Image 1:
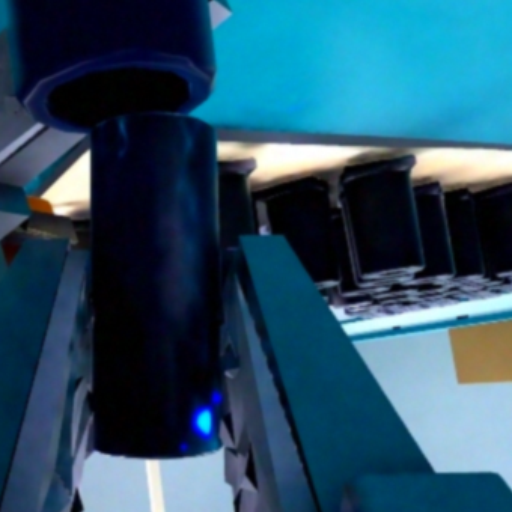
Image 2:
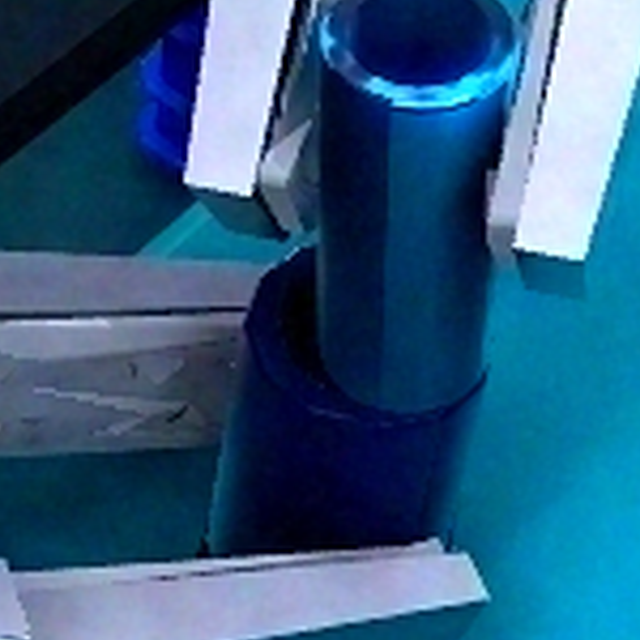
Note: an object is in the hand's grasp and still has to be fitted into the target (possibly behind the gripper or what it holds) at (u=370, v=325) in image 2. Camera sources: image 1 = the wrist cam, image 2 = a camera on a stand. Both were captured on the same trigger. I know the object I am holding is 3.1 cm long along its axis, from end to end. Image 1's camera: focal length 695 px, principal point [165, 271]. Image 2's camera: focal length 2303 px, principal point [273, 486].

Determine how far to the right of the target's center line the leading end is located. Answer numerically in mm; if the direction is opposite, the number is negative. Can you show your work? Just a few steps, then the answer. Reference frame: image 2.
Leading end at [404, 348], target at [370, 325]
Gap along the axis ≈ 2.2 mm
Pushed straight in, it lands at [400, 367]
Its miss has a component of 37.5 px right
Scale that way ≈ 13.47 px/mm
Offset = 37.5 / 13.47 = 2.8 mm
Answer: 2.8

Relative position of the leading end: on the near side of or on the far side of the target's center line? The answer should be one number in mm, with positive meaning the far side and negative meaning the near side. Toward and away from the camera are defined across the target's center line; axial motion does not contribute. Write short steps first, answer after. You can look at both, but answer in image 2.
Image 2: leading end at [404, 348], target at [370, 325]
Image 1: leading end at [153, 131], target at [118, 101]
Let g be the gap along the axis, d the offset away from image 2's camera, and s the offset to the right in image 2
s ≈ 2.8 mm
In image 2 it looks -1.2 mm out along the axis: 0.66 g + 0.76 d - 0.01 s = -1.2
In image 1 it looks 3.2 mm out along the axis: 0.92 g - 0.38 d - 0.03 s = 3.2
Solving: g = 2.2 mm, d = -3.4 mm
Answer: -3.4

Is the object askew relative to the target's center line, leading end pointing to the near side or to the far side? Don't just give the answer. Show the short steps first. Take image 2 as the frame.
If it were straight, the object would be seen about 41° from end-on
It's seen about 39° from end-on
Its back end leans 41 - 39 = 2° to the near side, so its leading end points to the far side
Answer: Far side

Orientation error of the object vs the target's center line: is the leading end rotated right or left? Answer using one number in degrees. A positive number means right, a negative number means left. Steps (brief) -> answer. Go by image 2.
Leading end at [404, 348]
30 mm back along its center line: [419, 46]
If it were straight, that would be at [473, 43]
The difference has a component of 52.4 px left
At about 16.01 px/mm, that's 52.4 / 16.01 = 3.3 mm
Its back end leans asin(3.3 / 30) = 6° that way, so its leading end points right
Answer: 6

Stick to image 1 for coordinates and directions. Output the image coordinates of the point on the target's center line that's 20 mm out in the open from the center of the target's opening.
[143, 309]

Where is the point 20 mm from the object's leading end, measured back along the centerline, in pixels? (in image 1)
[156, 333]

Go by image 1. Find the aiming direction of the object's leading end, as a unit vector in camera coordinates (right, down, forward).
[-0.02, -0.99, 0.11]

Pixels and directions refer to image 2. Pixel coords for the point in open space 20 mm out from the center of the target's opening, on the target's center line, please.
[409, 135]

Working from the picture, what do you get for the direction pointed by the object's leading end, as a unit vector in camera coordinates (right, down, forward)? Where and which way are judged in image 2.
[0.02, 0.58, 0.81]

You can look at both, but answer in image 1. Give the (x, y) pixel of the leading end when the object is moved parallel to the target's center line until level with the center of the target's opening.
[150, 110]
